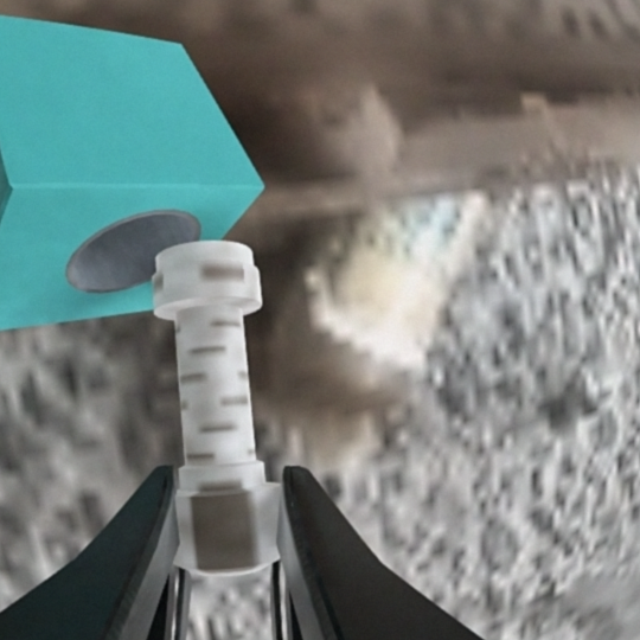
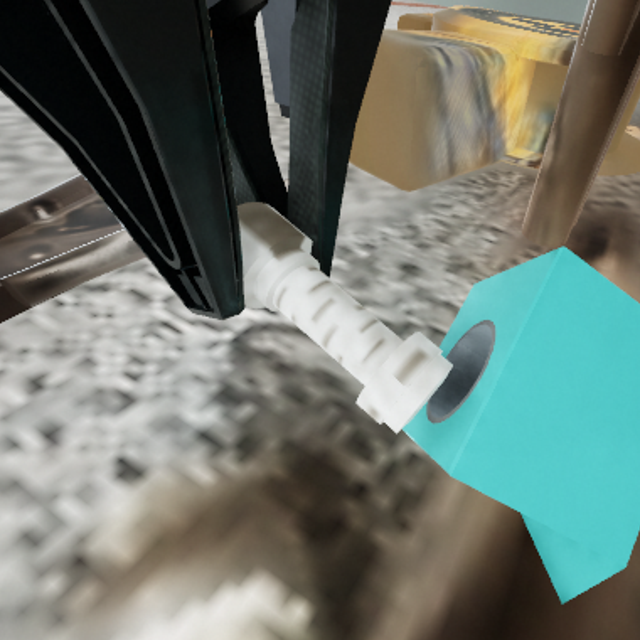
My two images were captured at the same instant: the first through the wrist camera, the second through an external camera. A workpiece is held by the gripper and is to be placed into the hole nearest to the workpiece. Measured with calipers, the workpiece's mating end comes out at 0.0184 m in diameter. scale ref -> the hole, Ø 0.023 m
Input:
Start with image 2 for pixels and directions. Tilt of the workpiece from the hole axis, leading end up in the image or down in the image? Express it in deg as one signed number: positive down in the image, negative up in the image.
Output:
+10
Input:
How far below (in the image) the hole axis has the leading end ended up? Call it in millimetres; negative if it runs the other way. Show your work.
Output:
Leading end at [427, 400], hole at [458, 369]
Gap along the axis ≈ 5.0 mm
Pushed straight in, it lands at [448, 412]
Its miss has a component of 42.2 px down in the image
Scale that way ≈ 4.8 px/mm
Offset = 42.2 / 4.8 = 8.8 mm
=> +8.8
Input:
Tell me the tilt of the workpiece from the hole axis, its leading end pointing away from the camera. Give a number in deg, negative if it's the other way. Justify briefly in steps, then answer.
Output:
If it were straight, the workpiece would be seen about 72° from end-on
It's seen about 90° from end-on
Its tail end leans 90 - 72 = 18° away from the camera, so its leading end points toward the camera
=> -18
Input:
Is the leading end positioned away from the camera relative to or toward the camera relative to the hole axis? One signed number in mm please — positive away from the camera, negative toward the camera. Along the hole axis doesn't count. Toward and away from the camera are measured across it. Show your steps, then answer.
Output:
Image 2: leading end at [427, 400], hole at [458, 369]
Image 1: leading end at [203, 254], hole at [134, 254]
Let g be the gap along the axis, d the offset away from image 2's camera, and s the offset downward in image 2
s ≈ 8.8 mm
In image 2 it looks 2.2 mm out along the axis: 0.94 g + 0.34 d - 0.02 s = 2.2
In image 1 it looks 11.2 mm across the axis (right is positive): -0.66 d + 0.75 s = 11.2
Solving: g = 5.0 mm, d = -7.0 mm
=> -7.0
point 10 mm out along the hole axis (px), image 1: [155, 302]
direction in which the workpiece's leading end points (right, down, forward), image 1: [-0.09, -0.95, 0.31]
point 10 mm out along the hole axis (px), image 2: [421, 346]
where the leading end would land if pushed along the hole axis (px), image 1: [192, 231]
